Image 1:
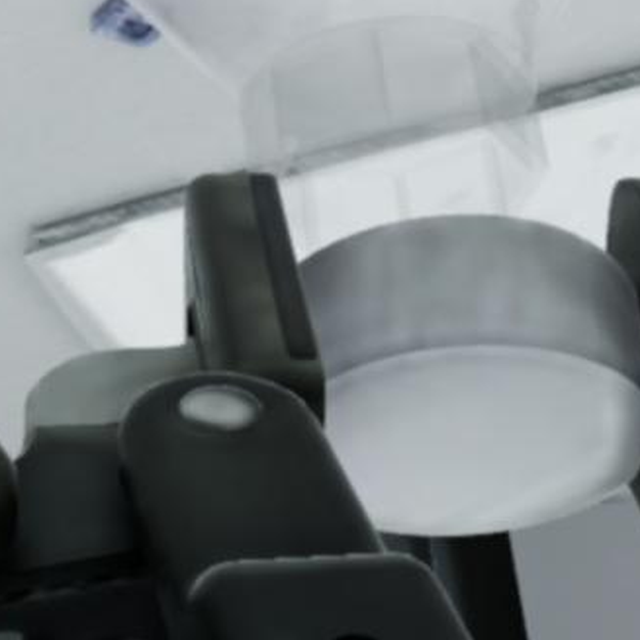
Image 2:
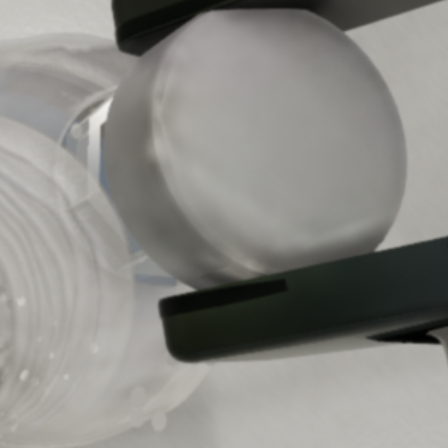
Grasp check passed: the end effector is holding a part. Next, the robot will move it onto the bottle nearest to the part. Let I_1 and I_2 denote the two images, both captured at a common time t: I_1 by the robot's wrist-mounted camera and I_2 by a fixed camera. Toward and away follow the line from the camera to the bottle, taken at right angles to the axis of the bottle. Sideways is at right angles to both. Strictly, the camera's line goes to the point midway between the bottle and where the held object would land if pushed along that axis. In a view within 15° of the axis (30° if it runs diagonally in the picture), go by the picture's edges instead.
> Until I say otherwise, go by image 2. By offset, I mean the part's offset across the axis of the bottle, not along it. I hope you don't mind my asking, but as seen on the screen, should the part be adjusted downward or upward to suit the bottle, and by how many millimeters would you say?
Upward, 1.9 mm

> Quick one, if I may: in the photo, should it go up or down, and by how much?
Up, 1.9 mm

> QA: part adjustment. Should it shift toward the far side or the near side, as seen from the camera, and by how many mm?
Far side, 0.9 mm

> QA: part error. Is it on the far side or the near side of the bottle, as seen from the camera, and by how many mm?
Near side, 0.9 mm

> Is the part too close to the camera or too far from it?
Too close

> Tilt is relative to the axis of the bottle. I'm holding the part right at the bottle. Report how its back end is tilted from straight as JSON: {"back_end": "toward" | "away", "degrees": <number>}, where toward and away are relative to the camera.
{"back_end": "away", "degrees": 5}
